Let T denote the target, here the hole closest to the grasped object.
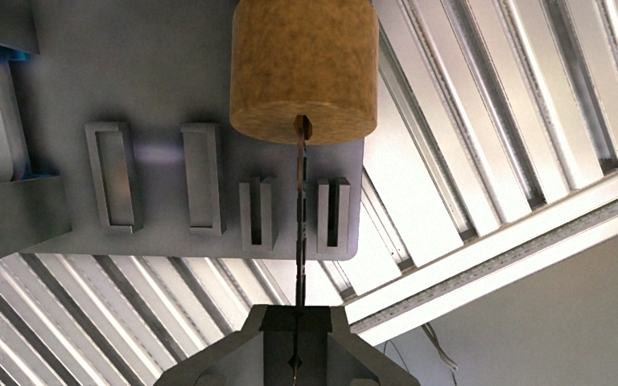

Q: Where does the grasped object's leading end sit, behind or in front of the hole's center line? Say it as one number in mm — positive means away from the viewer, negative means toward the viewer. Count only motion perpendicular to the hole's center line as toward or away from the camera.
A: 3

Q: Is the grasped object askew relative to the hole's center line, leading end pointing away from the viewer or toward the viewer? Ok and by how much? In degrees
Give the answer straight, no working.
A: Away, 1°

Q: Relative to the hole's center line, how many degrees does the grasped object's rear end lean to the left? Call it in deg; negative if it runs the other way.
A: -1
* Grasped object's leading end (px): (303,139)
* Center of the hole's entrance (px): (303,129)
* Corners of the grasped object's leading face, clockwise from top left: (298,127), (302,127), (306,148), (303,148)
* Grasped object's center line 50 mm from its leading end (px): (301,271)
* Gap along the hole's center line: 3 mm
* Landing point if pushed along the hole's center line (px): (303,131)
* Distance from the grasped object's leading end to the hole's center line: 3 mm
